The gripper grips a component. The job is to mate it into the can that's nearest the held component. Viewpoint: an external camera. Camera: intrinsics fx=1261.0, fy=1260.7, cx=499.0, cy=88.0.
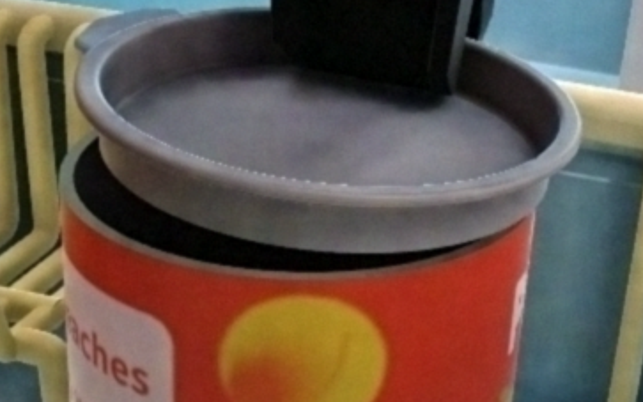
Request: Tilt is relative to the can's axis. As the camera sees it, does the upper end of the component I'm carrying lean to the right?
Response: Yes

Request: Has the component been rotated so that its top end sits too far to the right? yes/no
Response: yes

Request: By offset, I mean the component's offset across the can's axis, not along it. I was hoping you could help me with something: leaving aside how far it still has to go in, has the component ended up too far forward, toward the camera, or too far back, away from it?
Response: forward

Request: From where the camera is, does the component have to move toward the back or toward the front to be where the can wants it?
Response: back

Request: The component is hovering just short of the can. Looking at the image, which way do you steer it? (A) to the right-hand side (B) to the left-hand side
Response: B
